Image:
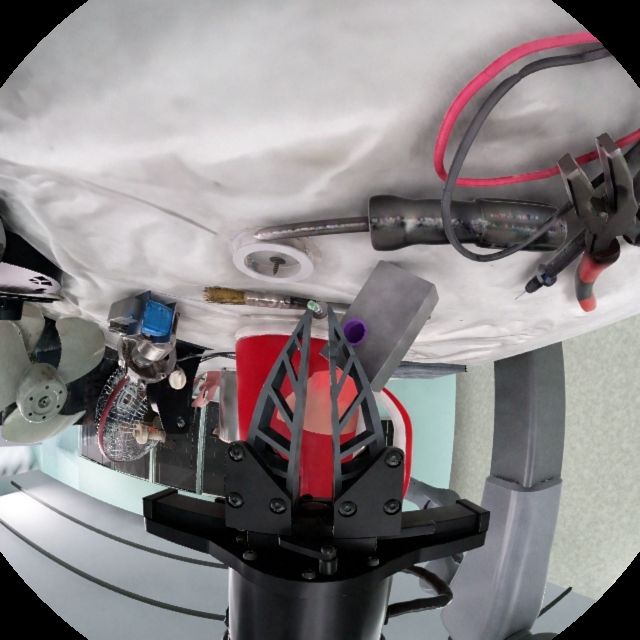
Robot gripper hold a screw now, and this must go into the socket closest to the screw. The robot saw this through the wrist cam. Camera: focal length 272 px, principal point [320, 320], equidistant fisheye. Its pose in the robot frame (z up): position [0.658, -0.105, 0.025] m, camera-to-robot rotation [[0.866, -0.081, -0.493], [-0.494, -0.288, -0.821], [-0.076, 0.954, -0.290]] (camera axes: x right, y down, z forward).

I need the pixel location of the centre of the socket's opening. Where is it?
[353, 331]

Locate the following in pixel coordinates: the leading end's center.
[322, 311]

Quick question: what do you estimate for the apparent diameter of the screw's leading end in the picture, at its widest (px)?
18

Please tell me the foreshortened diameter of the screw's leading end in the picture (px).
14

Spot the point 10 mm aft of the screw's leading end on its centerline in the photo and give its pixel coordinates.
[309, 303]

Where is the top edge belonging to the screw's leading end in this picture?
[322, 303]

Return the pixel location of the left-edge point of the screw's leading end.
[314, 313]

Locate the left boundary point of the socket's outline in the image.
[343, 333]

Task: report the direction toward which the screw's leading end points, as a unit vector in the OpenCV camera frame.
[0.54, 0.32, 0.78]

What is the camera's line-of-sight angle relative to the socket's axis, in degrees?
27

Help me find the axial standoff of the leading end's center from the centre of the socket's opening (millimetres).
24.8

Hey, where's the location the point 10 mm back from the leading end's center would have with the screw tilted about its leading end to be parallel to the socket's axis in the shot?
[310, 304]

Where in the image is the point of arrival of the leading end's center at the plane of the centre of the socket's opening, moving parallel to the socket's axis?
[345, 327]

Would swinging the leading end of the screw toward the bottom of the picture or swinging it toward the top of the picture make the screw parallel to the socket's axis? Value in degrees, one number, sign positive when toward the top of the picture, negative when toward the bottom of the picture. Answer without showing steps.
2

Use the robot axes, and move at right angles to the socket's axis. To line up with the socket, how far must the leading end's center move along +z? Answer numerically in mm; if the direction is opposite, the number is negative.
2.8

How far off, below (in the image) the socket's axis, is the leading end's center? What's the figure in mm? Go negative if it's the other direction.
-3.2

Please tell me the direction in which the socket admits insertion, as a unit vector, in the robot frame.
[0.00, -1.00, 0.00]

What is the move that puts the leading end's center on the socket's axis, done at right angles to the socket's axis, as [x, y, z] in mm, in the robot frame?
[4.6, 0.0, 2.8]
